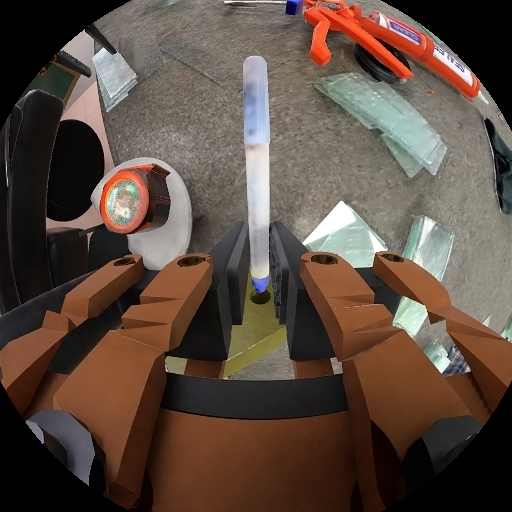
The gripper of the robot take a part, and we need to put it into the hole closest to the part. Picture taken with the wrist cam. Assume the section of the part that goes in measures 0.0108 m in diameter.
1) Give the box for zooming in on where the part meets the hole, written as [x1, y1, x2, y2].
[210, 230, 310, 330]
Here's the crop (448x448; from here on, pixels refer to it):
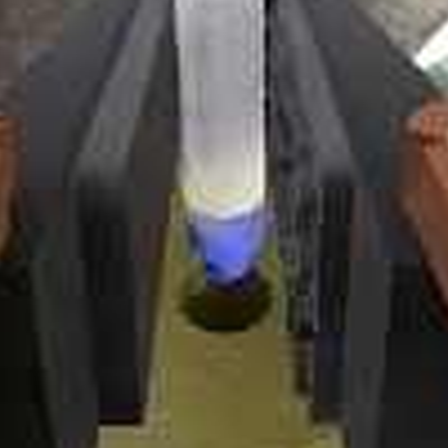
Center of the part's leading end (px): (224, 265)
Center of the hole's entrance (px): (225, 296)
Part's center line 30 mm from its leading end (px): (221, 86)
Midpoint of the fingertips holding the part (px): (221, 47)
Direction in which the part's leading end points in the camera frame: [0.03, 0.85, 0.53]
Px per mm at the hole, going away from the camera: 5.1
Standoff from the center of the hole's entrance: 7.4 mm
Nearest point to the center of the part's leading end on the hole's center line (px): (225, 264)
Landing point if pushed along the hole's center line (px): (224, 296)
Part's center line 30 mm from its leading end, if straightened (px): (224, 106)
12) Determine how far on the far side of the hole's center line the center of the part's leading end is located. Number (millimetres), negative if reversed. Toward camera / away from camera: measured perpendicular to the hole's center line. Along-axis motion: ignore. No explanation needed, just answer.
0.0
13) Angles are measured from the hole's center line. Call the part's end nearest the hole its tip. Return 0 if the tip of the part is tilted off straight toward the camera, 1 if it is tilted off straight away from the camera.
0
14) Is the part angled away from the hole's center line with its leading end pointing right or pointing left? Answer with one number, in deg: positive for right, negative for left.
0.7
